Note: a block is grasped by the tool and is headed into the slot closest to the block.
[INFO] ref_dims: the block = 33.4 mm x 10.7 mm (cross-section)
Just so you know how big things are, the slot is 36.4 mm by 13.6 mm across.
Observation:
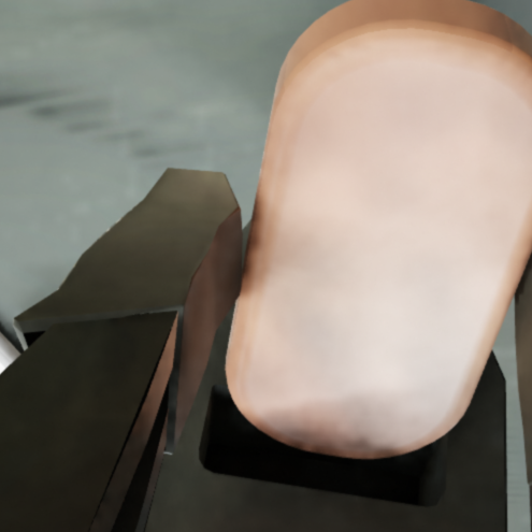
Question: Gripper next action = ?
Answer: Tilt the block's rear end 16° towards the camera, pivoting on its leading end. Then push it straight in.
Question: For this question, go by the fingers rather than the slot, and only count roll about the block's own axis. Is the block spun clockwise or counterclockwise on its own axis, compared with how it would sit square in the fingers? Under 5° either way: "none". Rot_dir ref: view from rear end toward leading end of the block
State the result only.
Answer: none
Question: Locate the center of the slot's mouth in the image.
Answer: (325, 445)
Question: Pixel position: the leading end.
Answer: (329, 432)
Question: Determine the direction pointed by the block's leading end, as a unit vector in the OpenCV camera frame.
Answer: [-0.19, 0.81, 0.56]
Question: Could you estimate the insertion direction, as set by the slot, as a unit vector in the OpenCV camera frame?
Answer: [-0.13, 0.63, 0.76]
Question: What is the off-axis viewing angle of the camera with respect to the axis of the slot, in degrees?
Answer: 25
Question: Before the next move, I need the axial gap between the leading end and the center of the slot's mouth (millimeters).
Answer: 3.5
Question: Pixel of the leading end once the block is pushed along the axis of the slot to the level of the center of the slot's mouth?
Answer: (326, 442)
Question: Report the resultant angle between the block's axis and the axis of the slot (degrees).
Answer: 16
